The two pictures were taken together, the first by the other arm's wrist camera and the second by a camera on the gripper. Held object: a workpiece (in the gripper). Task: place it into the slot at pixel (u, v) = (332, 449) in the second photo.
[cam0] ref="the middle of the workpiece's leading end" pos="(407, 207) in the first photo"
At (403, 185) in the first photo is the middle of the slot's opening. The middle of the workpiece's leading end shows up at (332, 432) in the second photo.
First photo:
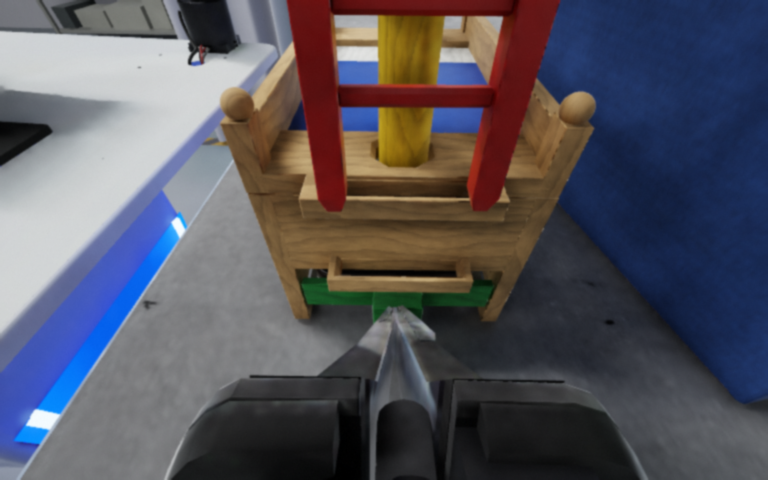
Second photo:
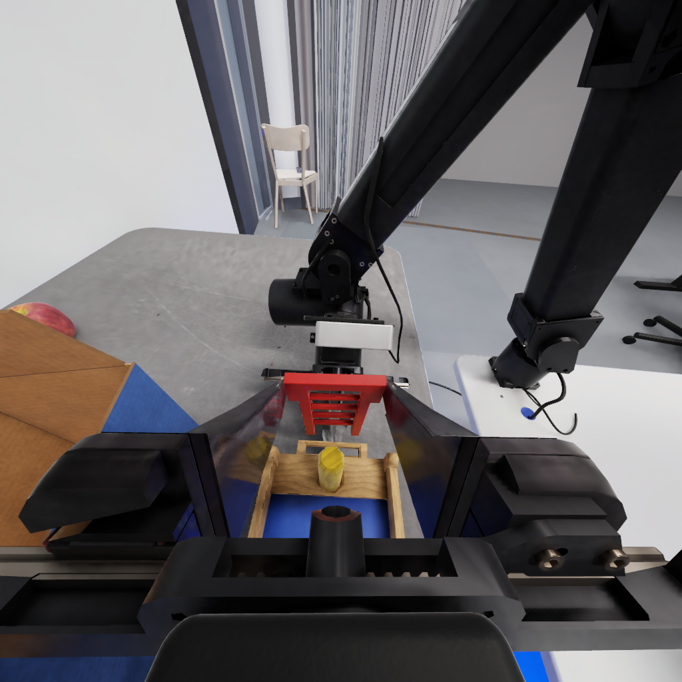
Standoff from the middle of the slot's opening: 2.8 mm
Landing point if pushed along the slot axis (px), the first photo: (406, 215)
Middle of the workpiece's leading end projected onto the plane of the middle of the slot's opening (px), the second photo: (332, 434)
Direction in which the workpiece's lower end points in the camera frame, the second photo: [-0.04, 0.61, 0.79]

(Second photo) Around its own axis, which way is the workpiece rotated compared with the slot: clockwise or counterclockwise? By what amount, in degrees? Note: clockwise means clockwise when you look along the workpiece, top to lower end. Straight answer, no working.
2° counterclockwise

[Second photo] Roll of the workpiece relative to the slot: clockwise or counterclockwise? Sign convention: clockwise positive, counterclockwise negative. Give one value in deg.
-2
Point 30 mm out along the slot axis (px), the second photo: (333, 437)

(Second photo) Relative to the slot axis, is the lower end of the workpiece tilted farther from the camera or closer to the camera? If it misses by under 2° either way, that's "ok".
Farther
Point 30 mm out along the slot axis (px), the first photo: (410, 83)
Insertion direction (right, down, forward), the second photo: [-0.05, 0.67, 0.74]

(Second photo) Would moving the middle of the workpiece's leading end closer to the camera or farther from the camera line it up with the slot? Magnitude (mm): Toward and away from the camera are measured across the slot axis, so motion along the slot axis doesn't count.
13.7 mm closer

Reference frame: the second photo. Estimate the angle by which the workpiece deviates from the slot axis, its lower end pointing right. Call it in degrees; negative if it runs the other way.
0
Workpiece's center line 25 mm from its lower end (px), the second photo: (333, 423)
